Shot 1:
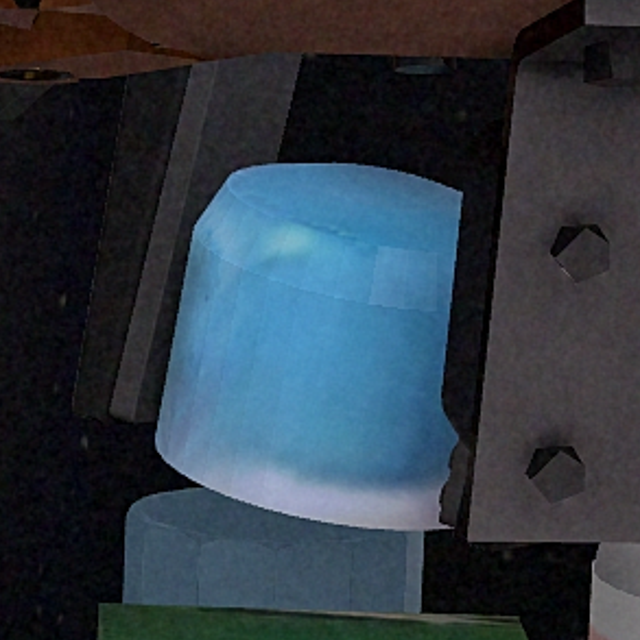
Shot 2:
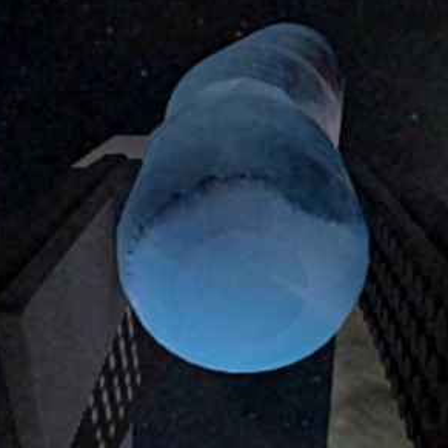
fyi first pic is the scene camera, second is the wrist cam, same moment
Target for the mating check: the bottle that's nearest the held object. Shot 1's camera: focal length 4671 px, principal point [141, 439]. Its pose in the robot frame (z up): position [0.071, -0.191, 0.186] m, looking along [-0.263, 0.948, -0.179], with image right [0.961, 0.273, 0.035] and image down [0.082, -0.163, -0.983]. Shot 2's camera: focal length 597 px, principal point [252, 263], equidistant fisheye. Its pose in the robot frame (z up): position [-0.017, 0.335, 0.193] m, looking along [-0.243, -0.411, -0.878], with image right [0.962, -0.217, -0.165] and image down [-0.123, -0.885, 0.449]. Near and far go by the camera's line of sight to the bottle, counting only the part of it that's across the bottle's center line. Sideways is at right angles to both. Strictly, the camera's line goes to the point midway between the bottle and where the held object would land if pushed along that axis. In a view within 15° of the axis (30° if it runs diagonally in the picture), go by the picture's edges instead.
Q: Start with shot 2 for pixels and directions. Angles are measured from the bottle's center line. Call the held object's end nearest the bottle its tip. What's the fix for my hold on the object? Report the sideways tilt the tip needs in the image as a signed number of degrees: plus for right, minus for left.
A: 10°
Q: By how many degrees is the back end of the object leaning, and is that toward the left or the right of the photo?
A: 10°, toward the right.
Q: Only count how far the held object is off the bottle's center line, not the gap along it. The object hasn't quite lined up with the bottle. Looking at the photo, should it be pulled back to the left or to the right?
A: It should be pulled back to the left.
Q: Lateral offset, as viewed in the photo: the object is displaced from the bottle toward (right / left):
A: Right
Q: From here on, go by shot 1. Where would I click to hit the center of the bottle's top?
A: [275, 513]
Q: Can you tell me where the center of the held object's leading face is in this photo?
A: [328, 468]
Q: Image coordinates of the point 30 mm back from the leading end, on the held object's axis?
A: [376, 208]
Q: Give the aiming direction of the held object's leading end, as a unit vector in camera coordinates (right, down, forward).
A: [-0.16, 0.94, 0.29]
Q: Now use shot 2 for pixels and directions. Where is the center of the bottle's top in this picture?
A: [217, 184]
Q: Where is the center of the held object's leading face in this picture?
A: [243, 197]
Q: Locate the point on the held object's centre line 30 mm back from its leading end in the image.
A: [242, 281]
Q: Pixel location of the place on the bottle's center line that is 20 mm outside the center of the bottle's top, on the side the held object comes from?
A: [190, 223]
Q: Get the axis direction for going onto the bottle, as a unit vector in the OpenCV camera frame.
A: [0.16, -0.45, 0.88]
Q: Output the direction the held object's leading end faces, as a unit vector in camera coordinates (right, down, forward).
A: [-0.01, -0.49, 0.87]
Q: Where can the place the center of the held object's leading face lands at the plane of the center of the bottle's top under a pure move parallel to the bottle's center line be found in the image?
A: [249, 186]
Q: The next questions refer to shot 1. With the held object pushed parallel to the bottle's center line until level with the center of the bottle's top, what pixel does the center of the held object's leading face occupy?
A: [326, 520]
